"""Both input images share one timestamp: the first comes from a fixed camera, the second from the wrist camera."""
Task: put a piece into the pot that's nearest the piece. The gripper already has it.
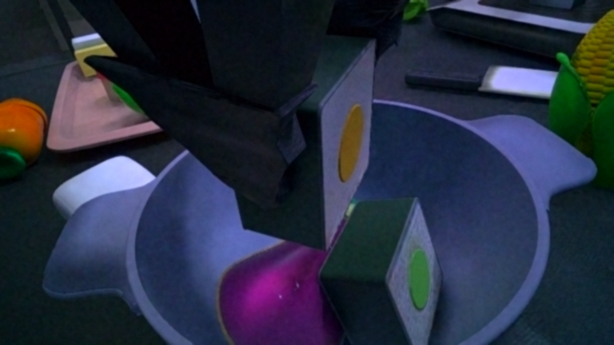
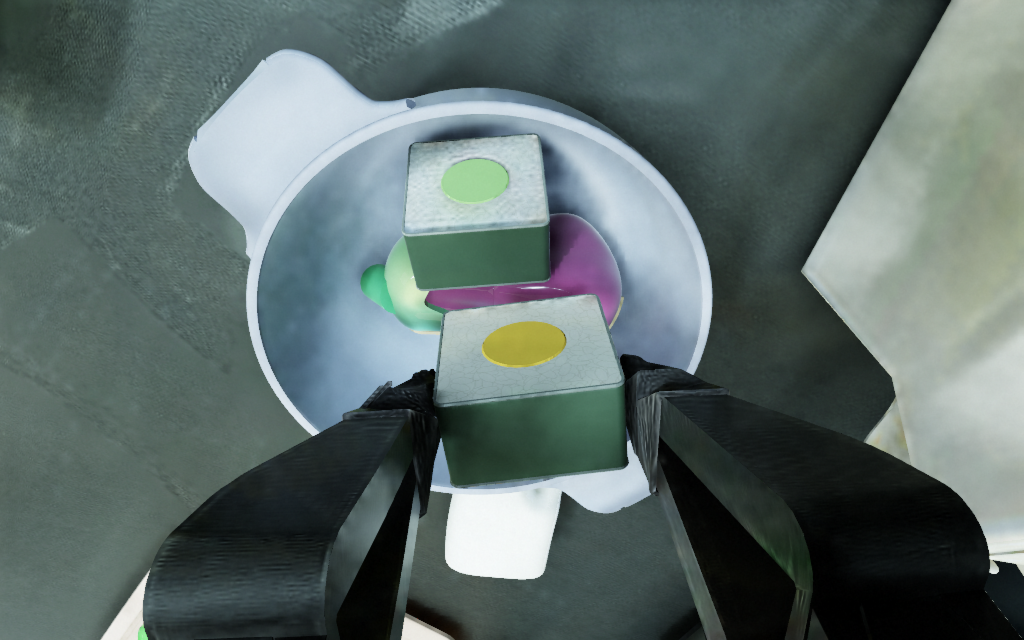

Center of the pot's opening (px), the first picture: [326, 187]
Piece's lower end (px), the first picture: [312, 195]
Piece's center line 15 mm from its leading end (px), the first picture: [309, 150]
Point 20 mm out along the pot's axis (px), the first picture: [320, 129]
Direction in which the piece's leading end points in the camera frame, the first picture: [0.06, 0.79, 0.61]
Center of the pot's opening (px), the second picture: [483, 333]
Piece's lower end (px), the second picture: [524, 339]
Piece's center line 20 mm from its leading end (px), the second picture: [529, 386]
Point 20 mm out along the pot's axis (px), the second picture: [483, 382]
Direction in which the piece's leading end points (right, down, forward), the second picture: [-0.04, -0.49, 0.87]
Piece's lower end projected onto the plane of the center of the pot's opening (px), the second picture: [523, 328]
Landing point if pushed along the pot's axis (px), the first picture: [314, 209]

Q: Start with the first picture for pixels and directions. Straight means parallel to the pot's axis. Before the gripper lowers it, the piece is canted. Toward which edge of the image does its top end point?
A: Right

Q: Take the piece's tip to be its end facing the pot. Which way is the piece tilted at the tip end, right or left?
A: Left

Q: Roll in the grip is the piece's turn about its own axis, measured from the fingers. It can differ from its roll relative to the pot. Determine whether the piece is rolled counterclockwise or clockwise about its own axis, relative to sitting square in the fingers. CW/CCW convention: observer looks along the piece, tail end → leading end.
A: Counterclockwise

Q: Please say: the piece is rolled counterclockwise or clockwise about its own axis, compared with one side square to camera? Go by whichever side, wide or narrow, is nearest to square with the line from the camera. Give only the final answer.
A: Clockwise

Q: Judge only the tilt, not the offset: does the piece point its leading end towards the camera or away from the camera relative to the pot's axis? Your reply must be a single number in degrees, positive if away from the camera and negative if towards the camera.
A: +2

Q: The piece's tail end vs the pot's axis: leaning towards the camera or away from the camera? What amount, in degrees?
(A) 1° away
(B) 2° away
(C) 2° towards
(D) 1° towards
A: C

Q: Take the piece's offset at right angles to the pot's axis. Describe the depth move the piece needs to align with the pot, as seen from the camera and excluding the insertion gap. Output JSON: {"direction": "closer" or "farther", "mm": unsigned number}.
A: {"direction": "farther", "mm": 9}

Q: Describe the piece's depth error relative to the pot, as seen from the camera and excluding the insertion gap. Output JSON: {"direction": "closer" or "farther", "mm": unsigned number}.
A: {"direction": "closer", "mm": 9}

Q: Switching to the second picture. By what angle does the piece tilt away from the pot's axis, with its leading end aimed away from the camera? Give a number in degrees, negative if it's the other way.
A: +3

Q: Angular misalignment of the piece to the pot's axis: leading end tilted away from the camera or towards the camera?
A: Away
